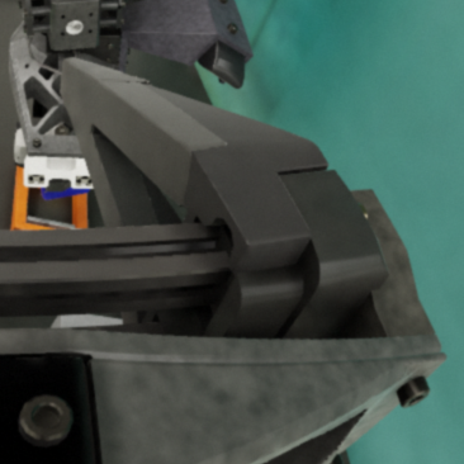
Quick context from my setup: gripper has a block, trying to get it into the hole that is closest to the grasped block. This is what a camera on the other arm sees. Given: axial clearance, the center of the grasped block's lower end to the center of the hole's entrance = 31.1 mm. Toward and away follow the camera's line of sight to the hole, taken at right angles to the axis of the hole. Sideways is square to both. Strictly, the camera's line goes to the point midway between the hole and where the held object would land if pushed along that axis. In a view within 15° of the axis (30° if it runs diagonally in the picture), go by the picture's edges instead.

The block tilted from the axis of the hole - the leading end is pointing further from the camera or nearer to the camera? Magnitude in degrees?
Further, 14°

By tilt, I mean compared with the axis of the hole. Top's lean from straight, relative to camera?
14° toward the camera.

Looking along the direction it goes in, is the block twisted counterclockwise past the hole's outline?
Yes.

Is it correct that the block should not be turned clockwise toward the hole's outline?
No

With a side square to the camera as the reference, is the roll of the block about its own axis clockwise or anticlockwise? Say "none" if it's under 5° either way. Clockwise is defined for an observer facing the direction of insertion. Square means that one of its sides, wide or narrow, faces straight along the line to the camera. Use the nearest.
none

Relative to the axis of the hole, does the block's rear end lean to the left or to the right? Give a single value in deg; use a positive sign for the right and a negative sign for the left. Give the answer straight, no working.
-17

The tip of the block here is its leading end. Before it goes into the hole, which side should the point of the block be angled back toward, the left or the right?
It should be angled back toward the left.
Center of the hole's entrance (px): (52, 203)
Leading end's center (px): (63, 178)
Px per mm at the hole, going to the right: 1.2
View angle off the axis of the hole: 44°
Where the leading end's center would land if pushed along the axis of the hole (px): (53, 202)
